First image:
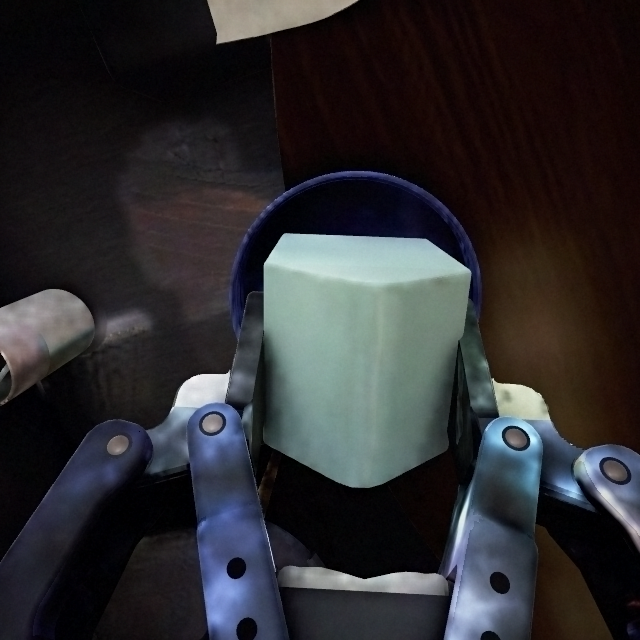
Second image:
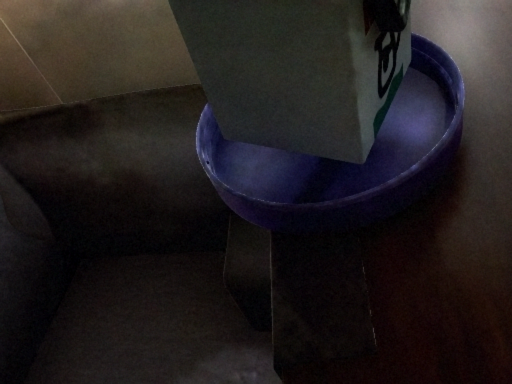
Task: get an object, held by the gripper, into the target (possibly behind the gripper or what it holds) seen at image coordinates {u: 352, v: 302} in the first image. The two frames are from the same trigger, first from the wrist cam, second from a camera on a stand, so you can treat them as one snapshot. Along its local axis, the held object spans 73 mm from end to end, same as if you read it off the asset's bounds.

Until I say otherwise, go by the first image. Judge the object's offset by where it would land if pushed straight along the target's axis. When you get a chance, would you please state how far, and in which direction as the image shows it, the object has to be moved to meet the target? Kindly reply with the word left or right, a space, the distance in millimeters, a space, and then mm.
right 1 mm
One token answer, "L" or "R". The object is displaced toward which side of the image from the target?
L
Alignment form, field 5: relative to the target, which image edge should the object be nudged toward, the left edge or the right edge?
Right edge
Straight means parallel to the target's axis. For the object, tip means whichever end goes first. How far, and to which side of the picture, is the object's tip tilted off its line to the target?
3° to the left
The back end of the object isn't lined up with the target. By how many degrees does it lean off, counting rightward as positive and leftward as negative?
+3°
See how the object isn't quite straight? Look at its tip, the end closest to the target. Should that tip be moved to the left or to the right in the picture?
Right
